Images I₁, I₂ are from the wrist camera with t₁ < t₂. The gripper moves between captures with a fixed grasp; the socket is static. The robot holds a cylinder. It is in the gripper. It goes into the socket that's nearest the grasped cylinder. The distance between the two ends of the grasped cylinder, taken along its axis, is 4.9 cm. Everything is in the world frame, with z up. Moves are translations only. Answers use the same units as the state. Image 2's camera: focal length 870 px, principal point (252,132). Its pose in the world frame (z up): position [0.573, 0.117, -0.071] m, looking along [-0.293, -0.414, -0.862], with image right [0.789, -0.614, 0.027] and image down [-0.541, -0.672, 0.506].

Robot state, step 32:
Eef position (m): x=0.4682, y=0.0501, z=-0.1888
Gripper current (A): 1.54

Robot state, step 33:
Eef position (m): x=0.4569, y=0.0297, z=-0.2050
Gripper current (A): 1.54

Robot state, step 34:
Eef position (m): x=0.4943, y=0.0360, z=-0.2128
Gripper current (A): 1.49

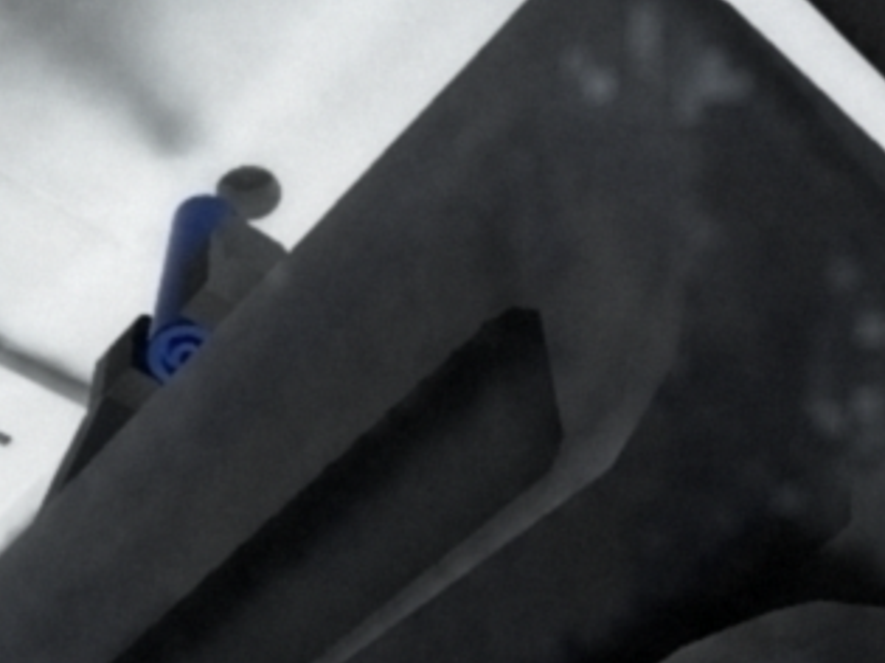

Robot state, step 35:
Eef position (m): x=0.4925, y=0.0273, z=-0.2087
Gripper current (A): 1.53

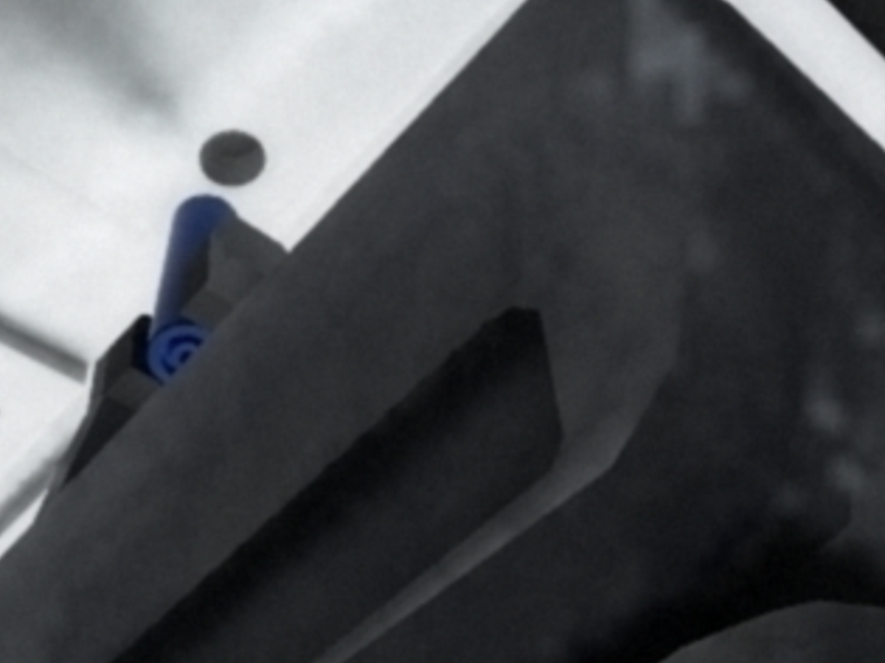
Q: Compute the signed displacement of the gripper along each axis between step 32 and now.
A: x=0.0243, y=-0.0228, z=-0.0199
